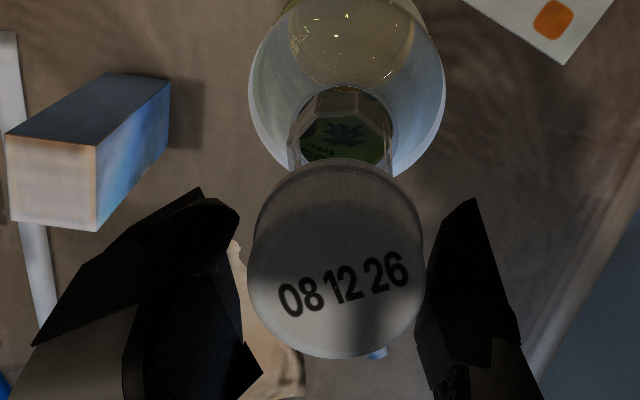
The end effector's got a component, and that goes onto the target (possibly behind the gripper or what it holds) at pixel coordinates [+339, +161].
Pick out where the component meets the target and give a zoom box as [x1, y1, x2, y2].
[120, 30, 470, 380]
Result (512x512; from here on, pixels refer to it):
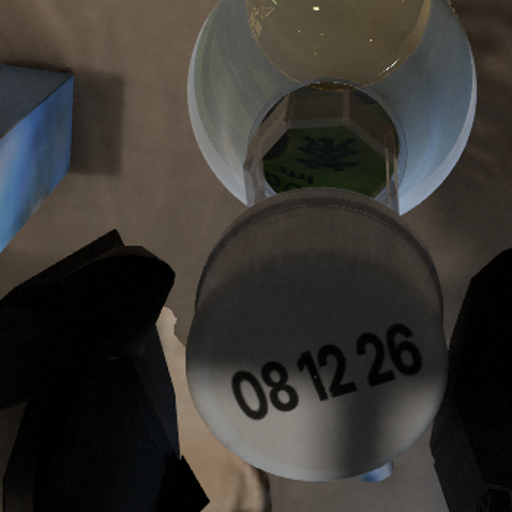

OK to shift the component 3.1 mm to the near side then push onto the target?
No. Tilt the component's back end 3 degrees to the far side, pivoting on its leading end. Then make that move, and guide it straight on.
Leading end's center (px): (319, 298)
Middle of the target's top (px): (321, 193)
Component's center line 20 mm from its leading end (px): (316, 371)
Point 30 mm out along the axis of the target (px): (315, 275)
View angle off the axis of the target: 22 degrees
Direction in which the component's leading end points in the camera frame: [0.05, -0.37, 0.93]
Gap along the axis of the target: 30.5 mm
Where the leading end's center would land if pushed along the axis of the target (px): (324, 210)
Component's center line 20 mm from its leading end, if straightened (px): (315, 380)
